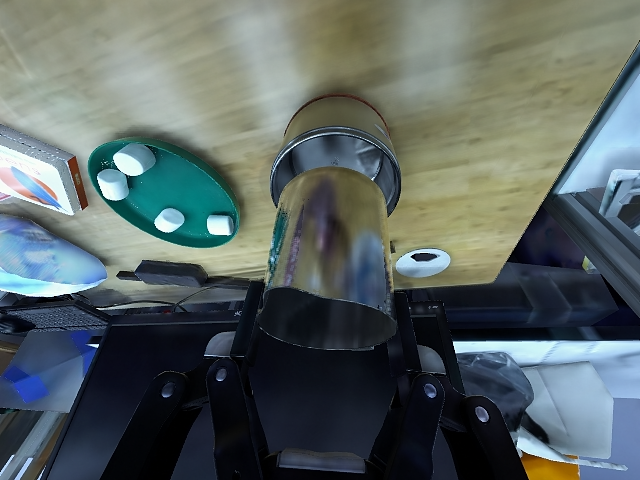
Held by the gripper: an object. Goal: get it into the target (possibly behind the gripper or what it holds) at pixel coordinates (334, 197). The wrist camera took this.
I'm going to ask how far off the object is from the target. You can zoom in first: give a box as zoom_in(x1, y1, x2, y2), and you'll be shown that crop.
zoom_in(110, 50, 450, 390)
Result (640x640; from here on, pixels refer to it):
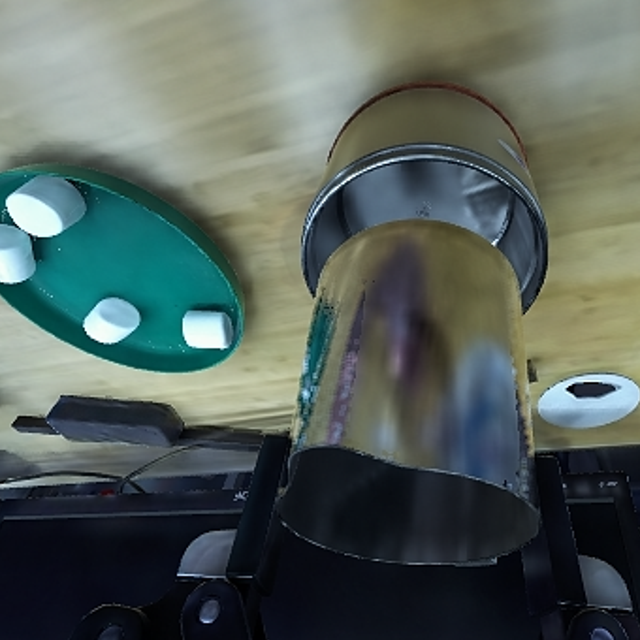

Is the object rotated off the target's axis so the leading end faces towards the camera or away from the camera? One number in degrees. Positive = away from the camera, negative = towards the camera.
1

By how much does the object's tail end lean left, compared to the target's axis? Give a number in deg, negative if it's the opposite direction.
0

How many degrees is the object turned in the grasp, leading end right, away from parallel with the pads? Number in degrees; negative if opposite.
0

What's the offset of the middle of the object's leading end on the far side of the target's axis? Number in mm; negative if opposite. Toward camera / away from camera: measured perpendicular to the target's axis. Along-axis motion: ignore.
-10.9

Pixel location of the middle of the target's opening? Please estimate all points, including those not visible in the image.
(421, 277)

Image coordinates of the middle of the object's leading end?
(416, 308)

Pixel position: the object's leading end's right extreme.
(517, 312)

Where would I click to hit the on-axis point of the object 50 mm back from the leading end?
(411, 413)

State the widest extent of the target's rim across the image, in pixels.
238 px

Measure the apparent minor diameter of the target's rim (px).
192 px

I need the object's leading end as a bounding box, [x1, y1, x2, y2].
[317, 217, 520, 371]

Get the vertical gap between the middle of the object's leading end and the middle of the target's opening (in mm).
32.8 mm

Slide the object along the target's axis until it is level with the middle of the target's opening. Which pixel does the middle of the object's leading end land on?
(419, 258)
